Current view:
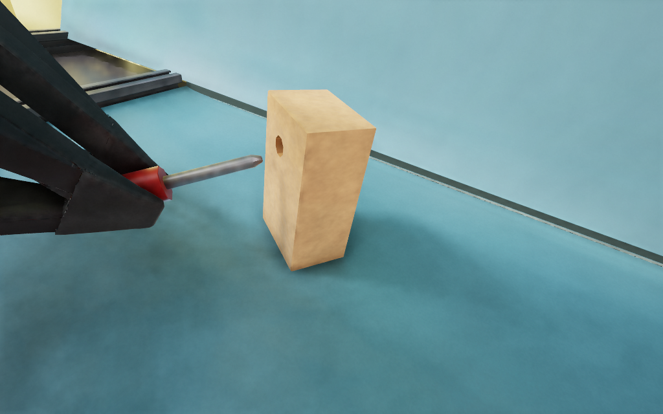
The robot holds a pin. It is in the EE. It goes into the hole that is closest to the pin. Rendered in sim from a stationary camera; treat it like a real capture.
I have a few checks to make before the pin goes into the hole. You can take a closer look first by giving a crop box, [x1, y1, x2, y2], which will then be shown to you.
[180, 110, 300, 230]
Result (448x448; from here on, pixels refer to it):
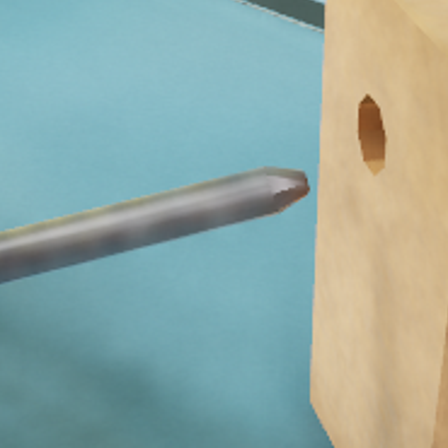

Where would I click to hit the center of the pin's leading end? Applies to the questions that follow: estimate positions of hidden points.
[307, 181]

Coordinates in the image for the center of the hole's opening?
[371, 135]

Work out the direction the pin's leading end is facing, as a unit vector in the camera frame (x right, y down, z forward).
[0.94, -0.28, 0.18]

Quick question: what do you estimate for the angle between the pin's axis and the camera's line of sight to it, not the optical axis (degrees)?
89

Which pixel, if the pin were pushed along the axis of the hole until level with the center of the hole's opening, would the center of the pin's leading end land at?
[369, 174]

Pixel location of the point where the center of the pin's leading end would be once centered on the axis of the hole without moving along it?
[308, 140]

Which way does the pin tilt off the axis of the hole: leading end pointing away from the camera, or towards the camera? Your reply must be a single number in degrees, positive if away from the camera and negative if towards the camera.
-15

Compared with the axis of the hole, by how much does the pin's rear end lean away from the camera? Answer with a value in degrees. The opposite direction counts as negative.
15

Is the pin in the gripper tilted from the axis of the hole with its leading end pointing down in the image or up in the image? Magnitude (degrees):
8° up

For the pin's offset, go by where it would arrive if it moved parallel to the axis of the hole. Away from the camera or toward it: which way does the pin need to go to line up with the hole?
toward

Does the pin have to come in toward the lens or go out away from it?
in

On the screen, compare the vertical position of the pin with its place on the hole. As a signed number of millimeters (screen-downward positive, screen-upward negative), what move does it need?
-4 mm

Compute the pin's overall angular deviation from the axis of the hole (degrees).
17
